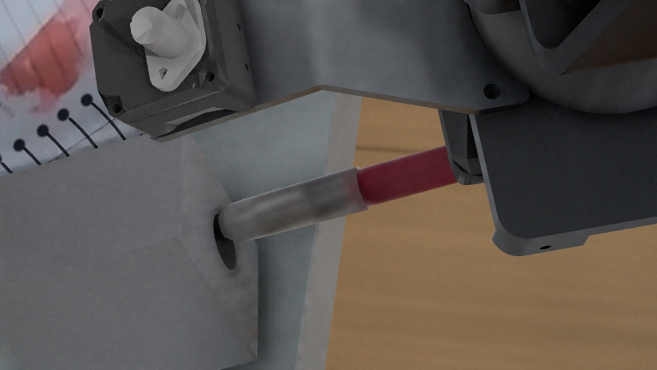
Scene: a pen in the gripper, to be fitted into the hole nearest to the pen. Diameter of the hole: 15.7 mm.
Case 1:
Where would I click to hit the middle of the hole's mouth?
(224, 241)

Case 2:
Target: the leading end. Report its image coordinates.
(220, 227)

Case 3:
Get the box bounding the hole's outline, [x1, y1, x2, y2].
[213, 213, 235, 270]

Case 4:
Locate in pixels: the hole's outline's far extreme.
(232, 239)

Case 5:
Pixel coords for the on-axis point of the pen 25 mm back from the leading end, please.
(307, 203)

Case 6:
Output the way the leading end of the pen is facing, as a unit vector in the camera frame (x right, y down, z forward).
[-0.94, 0.26, 0.23]

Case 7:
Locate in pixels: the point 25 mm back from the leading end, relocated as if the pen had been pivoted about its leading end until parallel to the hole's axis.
(307, 202)

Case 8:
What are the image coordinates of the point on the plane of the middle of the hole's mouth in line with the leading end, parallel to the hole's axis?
(218, 227)

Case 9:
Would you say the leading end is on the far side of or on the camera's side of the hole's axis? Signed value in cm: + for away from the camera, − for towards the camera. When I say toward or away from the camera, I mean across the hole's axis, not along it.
-0.22

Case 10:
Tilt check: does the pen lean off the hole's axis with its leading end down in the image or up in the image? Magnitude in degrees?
0°

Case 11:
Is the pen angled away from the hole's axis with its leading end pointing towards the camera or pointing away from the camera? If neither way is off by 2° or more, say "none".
none

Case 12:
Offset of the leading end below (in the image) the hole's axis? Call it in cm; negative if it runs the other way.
-0.41

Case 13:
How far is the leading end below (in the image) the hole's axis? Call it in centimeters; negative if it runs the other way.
-0.41
